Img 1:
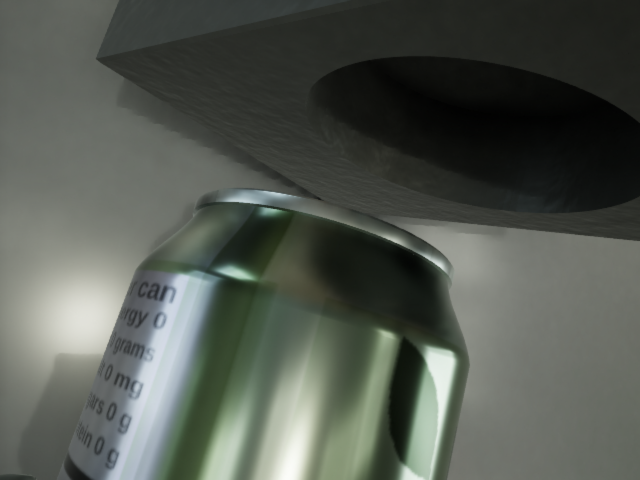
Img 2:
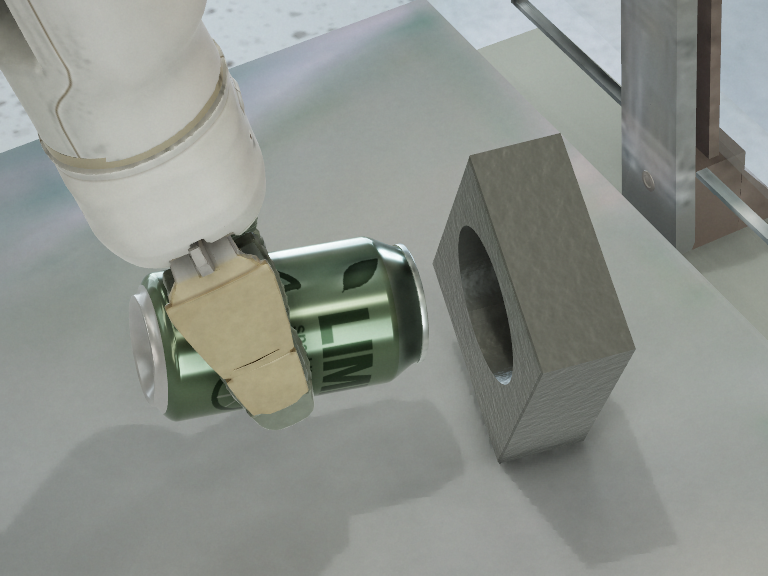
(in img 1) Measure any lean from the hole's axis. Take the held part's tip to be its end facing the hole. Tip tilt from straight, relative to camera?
5° away from the camera.
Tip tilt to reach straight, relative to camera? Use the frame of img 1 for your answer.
5° toward the camera.
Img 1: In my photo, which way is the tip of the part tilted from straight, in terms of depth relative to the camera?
Away from the camera
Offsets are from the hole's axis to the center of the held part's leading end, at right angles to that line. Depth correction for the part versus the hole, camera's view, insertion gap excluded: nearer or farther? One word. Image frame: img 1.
farther
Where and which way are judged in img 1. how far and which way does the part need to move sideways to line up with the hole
23.2 mm right
